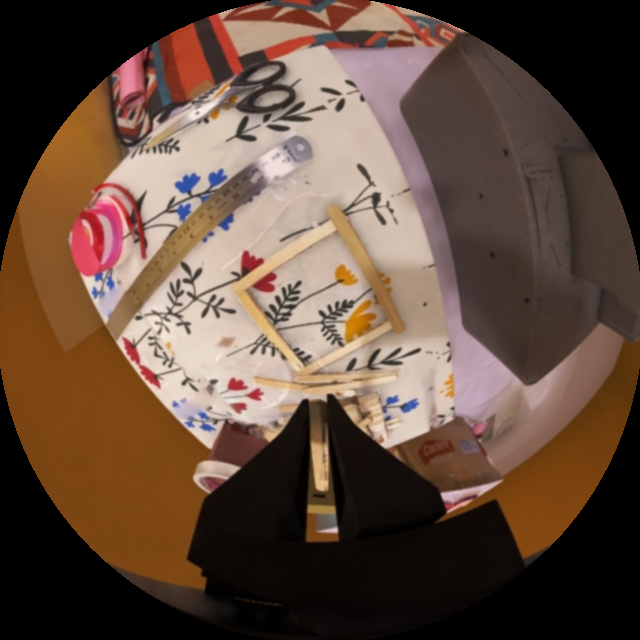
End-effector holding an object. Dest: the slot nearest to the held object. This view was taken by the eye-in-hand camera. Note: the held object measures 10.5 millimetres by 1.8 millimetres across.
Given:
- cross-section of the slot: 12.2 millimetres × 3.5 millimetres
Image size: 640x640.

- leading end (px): x=322, y=490
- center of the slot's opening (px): x=319, y=496
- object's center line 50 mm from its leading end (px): x=320, y=466
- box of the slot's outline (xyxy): [313, 494, 325, 497]
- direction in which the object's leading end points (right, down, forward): [0.02, 0.90, 0.43]
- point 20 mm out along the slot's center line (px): x=321, y=488

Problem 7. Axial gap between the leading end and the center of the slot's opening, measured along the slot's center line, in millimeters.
Can't tell exactly at this size: roughly 20 to 45 mm. A closer look would settle it.
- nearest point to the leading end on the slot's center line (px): x=323, y=484
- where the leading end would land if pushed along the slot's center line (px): x=318, y=500

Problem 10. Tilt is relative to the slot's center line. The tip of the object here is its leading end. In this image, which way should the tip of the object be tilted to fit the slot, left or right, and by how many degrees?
Left, 7.4 degrees

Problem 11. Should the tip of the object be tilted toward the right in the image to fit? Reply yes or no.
no

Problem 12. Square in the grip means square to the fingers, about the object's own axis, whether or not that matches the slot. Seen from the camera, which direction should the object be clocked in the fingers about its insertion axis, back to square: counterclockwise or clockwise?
counterclockwise

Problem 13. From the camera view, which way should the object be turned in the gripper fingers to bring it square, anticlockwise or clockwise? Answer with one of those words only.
anticlockwise

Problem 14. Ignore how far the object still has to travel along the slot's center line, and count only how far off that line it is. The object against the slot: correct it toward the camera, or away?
away

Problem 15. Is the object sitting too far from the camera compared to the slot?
No

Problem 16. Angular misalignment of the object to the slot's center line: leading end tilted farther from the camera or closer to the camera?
farther

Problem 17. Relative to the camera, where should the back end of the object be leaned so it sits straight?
Away from the camera
